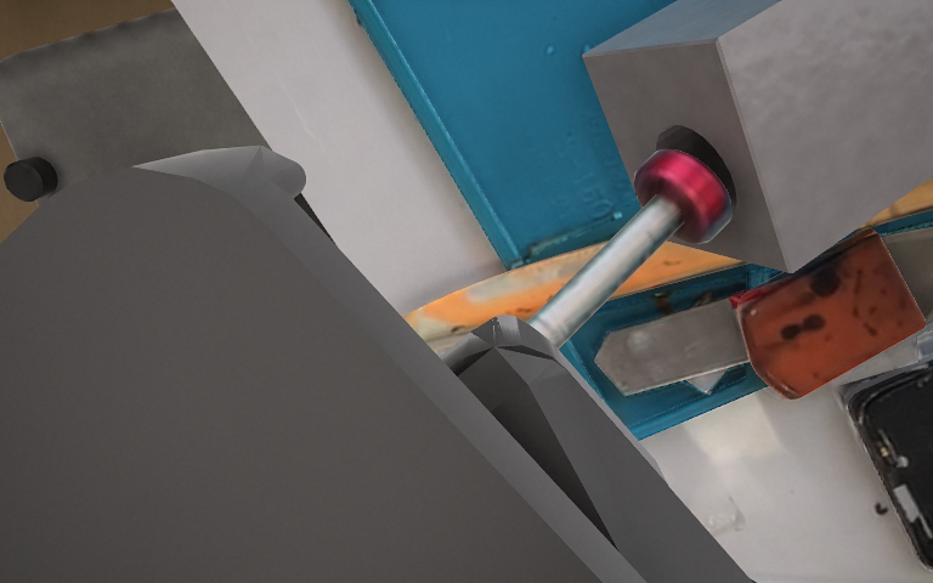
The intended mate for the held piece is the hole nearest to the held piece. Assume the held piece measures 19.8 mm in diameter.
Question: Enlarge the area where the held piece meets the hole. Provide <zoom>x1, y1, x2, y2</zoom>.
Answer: <zoom>440, 60, 830, 450</zoom>
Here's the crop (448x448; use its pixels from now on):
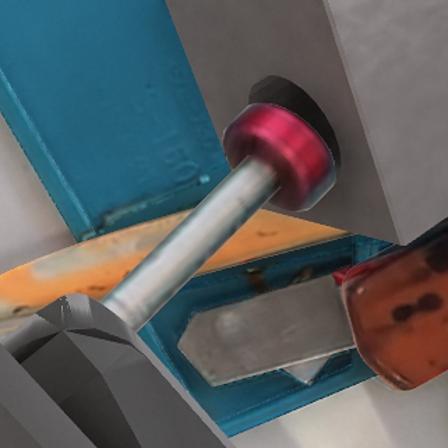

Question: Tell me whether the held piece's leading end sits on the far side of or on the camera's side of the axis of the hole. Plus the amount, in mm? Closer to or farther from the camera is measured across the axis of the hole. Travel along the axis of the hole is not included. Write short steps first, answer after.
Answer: Leading end at [291, 144], hole at [292, 134]
Gap along the axis ≈ 3.6 mm
Pushed straight in, it lands at [307, 134]
Its miss has a component of 11.9 px towards the camera
Scale that way ≈ 3.1 px/mm
Offset = 11.9 / 3.1 = 3.8 mm
Answer: Camera's side, 3.8 mm

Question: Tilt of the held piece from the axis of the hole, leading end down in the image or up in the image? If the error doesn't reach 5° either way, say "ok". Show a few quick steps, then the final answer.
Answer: Leading end at [291, 144]
30 mm back along its center line: [172, 262]
If it were straight, that would be at [151, 233]
The difference has a component of 35.9 px down in the image
At about 6.07 px/mm, that's 35.9 / 6.07 = 5.9 mm
Its rear end leans asin(5.9 / 30) = 11° that way, so its leading end points up in the image
Answer: Up

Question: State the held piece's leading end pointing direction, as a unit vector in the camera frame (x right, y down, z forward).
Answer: [0.71, -0.68, 0.19]
